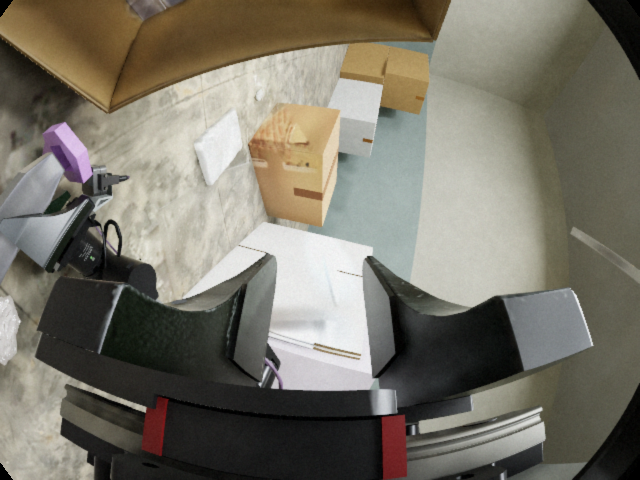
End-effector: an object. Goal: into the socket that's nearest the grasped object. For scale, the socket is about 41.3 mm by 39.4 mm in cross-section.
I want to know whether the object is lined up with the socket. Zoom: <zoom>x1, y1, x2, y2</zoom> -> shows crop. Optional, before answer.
<zoom>0, 120, 110, 230</zoom>
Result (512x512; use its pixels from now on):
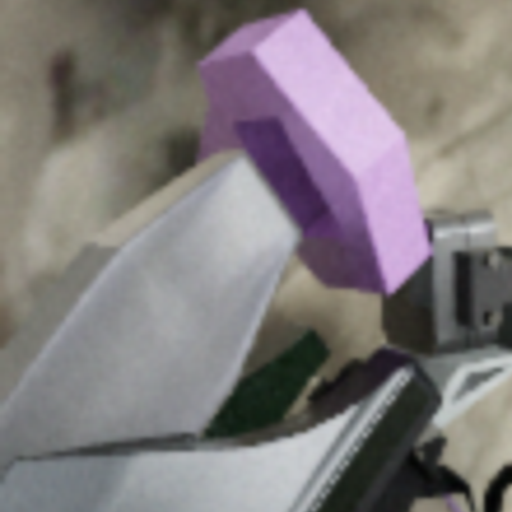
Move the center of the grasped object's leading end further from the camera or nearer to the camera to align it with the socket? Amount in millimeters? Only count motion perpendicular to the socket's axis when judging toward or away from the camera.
Hard to tell from this view: probably between 5.0 mm nearer and 13.0 mm further. A closer look or another angle would help.
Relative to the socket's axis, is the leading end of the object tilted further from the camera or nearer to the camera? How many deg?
2.6° nearer
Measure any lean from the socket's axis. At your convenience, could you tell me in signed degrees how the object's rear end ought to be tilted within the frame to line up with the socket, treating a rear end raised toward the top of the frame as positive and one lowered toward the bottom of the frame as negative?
+3.6°
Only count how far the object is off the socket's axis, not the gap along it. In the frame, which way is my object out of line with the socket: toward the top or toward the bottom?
top
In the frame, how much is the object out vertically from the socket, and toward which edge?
3.3 mm, toward the top edge
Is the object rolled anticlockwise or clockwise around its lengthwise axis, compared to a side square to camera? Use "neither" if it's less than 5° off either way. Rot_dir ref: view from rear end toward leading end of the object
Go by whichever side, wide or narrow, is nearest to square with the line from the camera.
clockwise
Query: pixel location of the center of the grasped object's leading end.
[259, 193]
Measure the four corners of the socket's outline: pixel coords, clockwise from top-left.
[230, 123], [279, 116], [349, 240], [296, 236]
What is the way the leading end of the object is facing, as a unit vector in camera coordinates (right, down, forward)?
[0.28, -0.79, 0.54]
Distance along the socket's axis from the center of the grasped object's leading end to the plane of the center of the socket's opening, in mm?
9.9 mm
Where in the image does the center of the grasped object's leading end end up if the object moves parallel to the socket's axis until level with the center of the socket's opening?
[283, 168]
